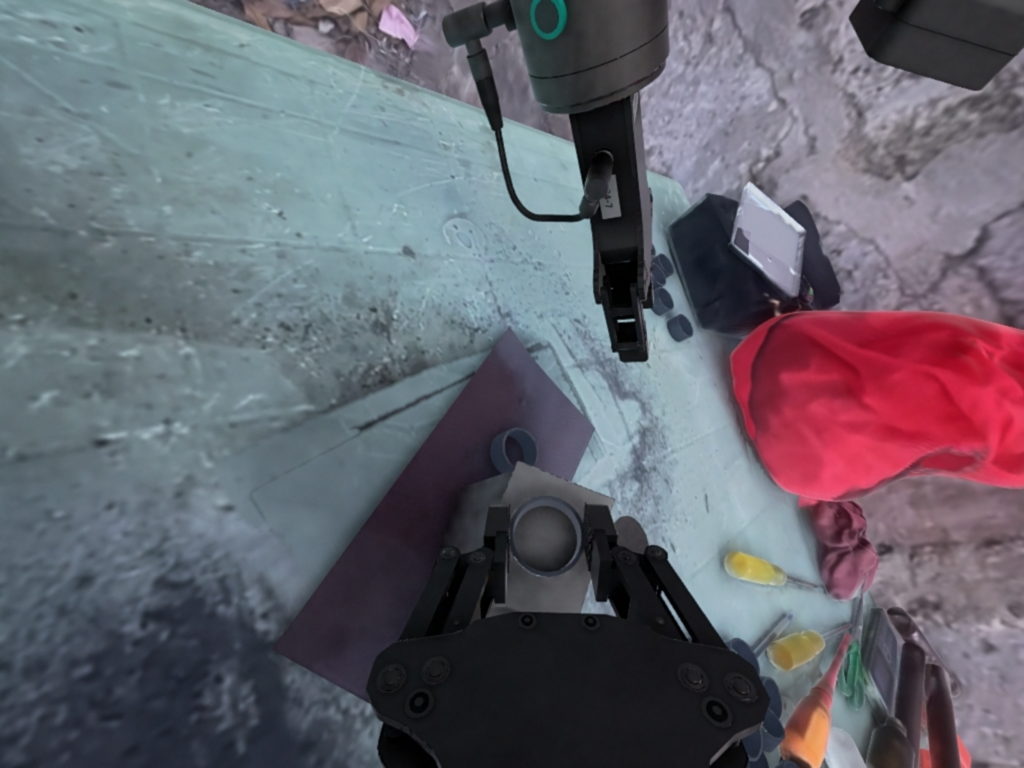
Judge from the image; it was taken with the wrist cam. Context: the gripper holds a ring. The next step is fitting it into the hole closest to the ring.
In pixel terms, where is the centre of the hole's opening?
[543, 533]
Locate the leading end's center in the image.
[545, 538]
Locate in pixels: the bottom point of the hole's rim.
[544, 573]
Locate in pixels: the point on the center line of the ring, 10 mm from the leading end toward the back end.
[546, 535]
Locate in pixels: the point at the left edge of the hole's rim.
[506, 533]
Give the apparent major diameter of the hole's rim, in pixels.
78
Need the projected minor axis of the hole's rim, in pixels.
73
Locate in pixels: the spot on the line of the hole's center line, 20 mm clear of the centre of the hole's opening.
[545, 528]
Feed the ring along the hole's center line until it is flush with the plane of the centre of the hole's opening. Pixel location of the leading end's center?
[544, 540]
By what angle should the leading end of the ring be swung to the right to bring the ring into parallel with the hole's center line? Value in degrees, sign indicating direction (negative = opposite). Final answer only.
0
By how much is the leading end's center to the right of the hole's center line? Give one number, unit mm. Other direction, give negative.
0.2
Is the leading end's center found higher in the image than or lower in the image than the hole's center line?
Lower
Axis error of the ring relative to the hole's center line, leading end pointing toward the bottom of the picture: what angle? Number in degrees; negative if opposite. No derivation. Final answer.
0
